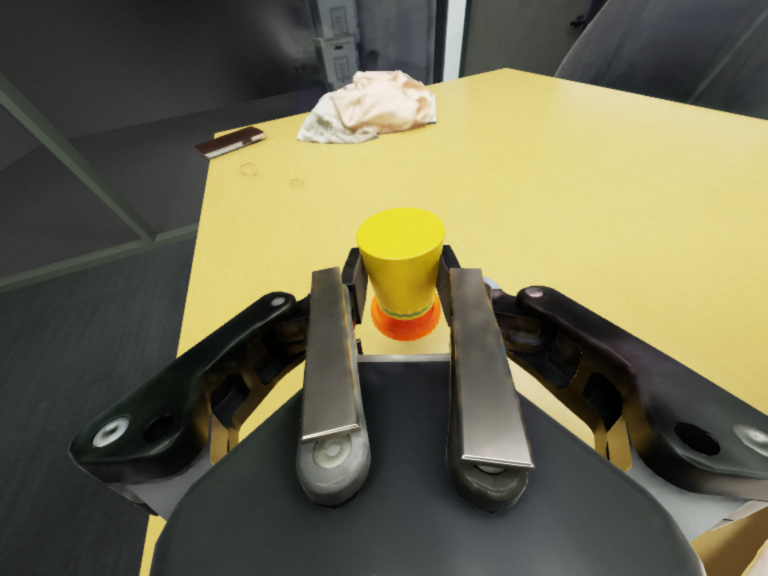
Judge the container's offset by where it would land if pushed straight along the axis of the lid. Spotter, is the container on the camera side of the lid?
Yes

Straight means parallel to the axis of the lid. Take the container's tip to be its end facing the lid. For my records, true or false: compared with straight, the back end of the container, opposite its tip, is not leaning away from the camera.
False

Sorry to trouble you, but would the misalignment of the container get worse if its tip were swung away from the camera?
No
